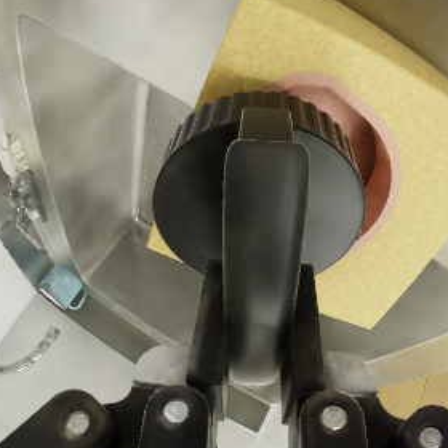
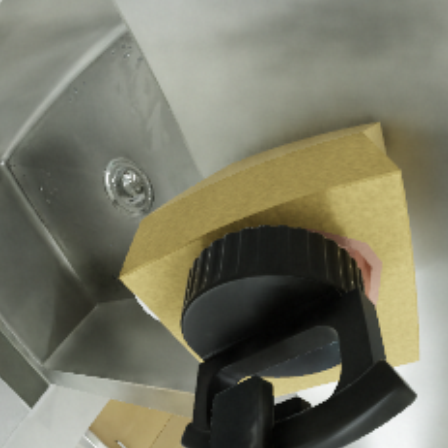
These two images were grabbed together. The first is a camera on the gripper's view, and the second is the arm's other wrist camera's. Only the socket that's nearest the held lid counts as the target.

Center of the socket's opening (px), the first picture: [301, 185]
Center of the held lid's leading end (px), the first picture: [259, 180]
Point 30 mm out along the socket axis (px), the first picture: [304, 229]
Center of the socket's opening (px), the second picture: [291, 305]
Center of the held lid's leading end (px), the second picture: [275, 291]
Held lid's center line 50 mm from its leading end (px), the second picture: [273, 412]
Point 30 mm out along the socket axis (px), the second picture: [298, 359]
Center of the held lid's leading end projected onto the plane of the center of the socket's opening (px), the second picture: [274, 280]
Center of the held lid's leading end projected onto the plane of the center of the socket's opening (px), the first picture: [260, 172]
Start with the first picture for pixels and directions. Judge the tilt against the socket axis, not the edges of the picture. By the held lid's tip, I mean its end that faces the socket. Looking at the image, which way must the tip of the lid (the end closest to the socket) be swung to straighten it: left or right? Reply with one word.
right
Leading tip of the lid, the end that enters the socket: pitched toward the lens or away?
Toward the lens
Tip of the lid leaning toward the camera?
Yes
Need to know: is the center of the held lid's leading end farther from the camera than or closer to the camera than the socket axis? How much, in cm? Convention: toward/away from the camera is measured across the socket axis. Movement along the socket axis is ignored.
Closer, 0.49 cm
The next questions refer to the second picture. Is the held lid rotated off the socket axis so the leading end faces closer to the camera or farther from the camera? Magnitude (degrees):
Closer, 8.1 degrees
